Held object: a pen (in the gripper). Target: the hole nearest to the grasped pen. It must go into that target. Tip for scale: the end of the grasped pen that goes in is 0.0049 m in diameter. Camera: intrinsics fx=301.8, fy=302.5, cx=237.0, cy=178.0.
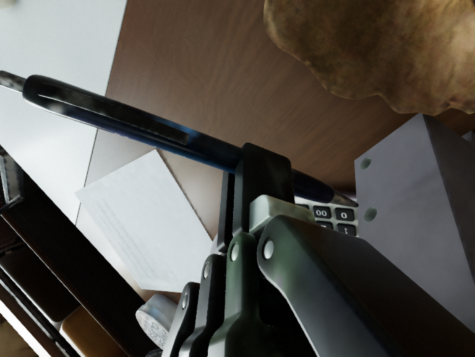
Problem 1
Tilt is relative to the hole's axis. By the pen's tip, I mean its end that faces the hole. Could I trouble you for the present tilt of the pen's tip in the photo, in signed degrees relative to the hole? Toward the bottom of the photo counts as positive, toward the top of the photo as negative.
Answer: -7°

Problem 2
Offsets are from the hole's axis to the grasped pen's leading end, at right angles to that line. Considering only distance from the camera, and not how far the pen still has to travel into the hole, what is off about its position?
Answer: It is too close to the camera

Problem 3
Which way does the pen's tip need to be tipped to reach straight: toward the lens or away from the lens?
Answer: Toward the lens, by 8°.

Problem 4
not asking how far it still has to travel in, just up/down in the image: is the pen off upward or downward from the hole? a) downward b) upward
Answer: b

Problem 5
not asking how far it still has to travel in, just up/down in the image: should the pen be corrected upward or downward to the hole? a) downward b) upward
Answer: a

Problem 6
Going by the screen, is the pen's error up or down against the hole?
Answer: The error is up on the screen.
